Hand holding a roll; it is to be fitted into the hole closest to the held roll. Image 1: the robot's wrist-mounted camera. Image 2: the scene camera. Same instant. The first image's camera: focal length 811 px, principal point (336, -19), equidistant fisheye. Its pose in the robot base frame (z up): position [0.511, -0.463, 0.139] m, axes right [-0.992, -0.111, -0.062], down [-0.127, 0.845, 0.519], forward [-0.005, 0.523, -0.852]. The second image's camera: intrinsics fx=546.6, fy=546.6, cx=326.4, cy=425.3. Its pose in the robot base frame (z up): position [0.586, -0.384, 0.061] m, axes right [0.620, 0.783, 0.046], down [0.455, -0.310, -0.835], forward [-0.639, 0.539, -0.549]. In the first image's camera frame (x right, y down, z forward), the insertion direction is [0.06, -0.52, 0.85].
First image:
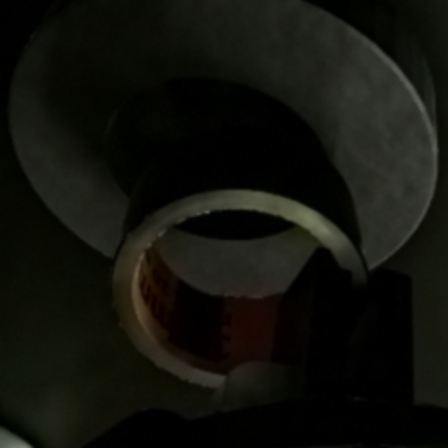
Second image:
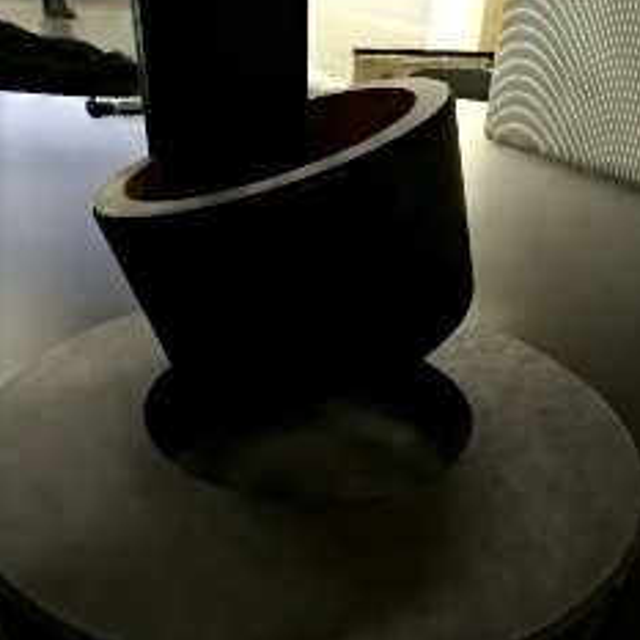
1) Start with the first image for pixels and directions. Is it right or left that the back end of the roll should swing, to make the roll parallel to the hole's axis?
left

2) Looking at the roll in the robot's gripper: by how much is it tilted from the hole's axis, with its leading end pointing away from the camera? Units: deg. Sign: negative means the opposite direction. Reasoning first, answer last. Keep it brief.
If it were straight, the roll would be seen about 50° from end-on
It's seen about 31° from end-on
Its back end leans 50 - 31 = 19° towards the camera, so its leading end points away from the camera
So: 19

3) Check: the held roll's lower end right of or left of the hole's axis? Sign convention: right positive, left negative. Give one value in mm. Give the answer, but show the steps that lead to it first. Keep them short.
Leading end at (241, 225), hole at (214, 167)
Gap along the axis ≈ 9.3 mm
Pushed straight in, it lands at (247, 193)
Its miss has a component of 38.2 px right
Scale that way ≈ 4.71 px/mm
Offset = 38.2 / 4.71 = 8.1 mm
So: 8.1

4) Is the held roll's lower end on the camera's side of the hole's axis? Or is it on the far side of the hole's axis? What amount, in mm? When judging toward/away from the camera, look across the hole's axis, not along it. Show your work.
The first image: leading end at (241, 225), hole at (214, 167)
The second image: leading end at (318, 313), hole at (310, 396)
Let g be the gap along the axis, d the offset away from the first image's camera, and s the offset to the right in the first image
s ≈ 8.1 mm
In the first image it looks 10.5 mm out along the axis: 0.72 g + 0.69 d - 0.02 s = 10.5
In the second image it looks 0.7 mm across the axis (right is positive): 0.86 d - 0.51 s = 0.7
Solving: g = 9.4 mm, d = 5.6 mm
So: far side, 5.6 mm
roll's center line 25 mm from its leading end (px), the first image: (237, 296)
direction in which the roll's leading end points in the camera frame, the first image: [-0.07, -0.24, 0.97]
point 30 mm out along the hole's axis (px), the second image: (318, 180)
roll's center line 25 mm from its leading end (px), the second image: (265, 143)
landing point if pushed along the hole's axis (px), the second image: (315, 366)

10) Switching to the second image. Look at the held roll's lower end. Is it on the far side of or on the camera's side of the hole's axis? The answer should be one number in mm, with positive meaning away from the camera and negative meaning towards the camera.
9.9

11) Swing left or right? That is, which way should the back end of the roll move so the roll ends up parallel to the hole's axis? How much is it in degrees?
right, 18°
